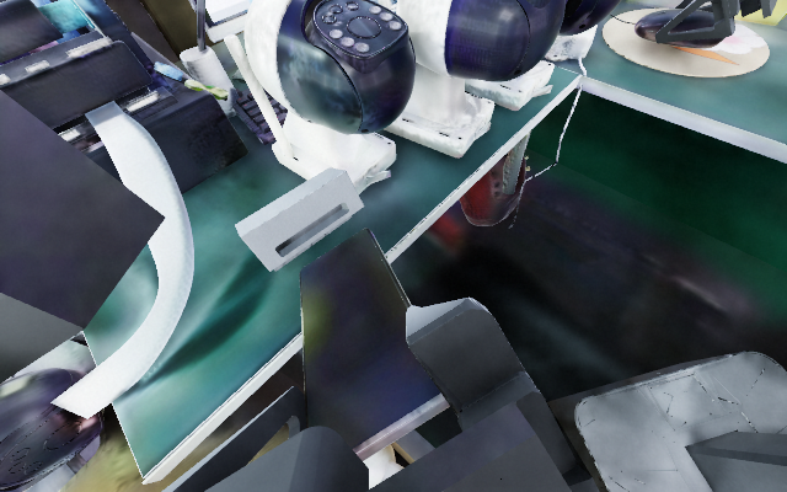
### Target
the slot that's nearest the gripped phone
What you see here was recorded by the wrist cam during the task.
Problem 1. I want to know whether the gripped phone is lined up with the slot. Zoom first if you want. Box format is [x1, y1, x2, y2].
[160, 50, 600, 490]
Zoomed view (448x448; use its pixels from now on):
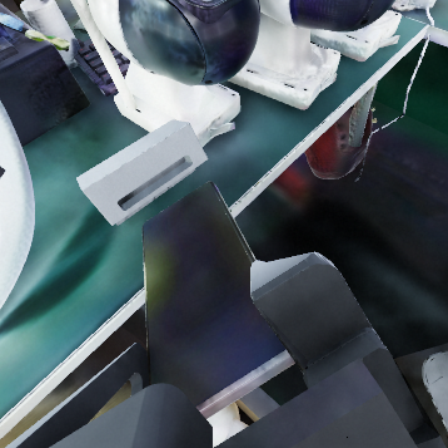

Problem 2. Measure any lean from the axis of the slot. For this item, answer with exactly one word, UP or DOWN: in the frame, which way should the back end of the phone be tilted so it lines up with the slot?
UP

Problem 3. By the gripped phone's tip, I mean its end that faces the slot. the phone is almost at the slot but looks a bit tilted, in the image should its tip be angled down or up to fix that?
its tip should be angled down.

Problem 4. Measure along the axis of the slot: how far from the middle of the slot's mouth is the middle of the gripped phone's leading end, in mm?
Hard to tell at this size: probably 9 to 36 mm. A closer look would settle it.

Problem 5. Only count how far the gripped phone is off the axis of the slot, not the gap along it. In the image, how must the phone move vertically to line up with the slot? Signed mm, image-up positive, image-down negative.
+18.2 mm

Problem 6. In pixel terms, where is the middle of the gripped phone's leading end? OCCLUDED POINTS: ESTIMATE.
(179, 204)

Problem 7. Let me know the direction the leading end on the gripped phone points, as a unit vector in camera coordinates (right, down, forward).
[-0.30, -0.48, 0.82]

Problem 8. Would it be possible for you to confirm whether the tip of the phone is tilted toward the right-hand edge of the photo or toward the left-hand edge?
It is tilted toward the right-hand edge.

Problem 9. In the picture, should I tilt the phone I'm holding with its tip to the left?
Yes

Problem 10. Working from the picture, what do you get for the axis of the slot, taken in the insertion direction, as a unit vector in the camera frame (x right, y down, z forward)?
[-0.55, -0.29, 0.78]

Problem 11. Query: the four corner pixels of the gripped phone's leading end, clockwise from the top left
(142, 222), (209, 179), (214, 187), (149, 229)

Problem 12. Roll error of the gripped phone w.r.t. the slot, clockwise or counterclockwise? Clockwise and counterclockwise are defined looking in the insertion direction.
Counterclockwise

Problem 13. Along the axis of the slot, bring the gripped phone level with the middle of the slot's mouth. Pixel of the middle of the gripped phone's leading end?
(172, 199)

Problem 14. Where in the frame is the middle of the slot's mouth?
(157, 181)

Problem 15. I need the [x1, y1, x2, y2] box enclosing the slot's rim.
[116, 153, 193, 211]
